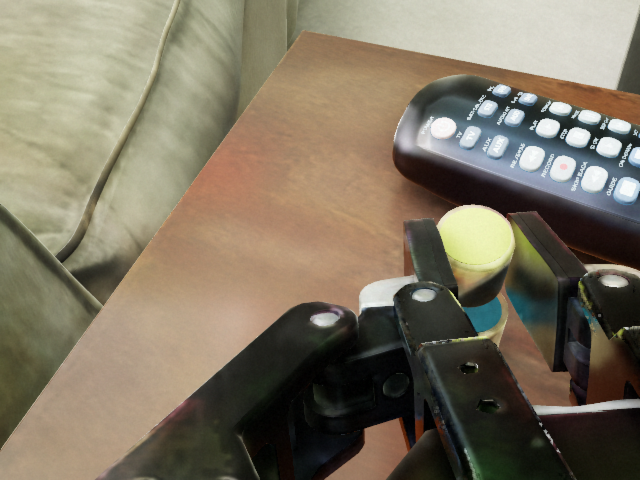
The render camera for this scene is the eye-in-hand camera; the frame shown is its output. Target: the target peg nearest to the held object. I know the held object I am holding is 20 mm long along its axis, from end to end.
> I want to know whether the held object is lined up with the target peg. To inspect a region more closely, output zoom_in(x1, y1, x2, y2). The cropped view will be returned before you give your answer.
zoom_in(390, 180, 600, 390)
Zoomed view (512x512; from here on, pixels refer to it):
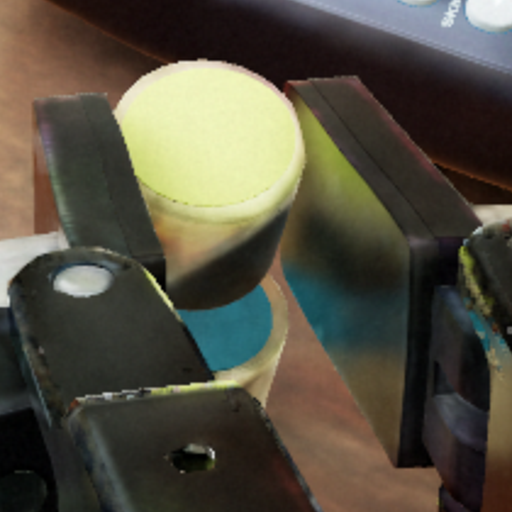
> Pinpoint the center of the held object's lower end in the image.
(185, 235)
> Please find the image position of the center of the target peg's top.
(205, 302)
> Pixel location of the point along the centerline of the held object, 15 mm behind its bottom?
(203, 158)
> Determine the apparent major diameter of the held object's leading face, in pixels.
181 px
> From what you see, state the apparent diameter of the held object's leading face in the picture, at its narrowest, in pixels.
151 px
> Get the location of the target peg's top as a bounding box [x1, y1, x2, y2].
[120, 238, 289, 372]
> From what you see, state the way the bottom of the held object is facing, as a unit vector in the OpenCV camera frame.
[0.06, 0.54, 0.84]
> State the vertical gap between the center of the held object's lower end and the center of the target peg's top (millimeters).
10 mm
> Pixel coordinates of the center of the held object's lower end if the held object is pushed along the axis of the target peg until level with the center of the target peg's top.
(172, 293)
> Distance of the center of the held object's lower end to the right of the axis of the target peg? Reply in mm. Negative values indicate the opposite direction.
-4
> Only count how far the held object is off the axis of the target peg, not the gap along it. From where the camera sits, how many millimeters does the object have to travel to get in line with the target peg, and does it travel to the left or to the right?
4 mm, to the right
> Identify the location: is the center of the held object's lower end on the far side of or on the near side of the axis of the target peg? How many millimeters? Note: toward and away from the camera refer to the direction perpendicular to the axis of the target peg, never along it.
0 mm
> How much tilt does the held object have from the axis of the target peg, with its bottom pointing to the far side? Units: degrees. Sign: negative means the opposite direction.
+10
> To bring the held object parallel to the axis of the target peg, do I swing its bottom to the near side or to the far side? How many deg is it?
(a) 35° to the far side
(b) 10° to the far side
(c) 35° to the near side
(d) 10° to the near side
d
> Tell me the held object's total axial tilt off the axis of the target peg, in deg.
10°
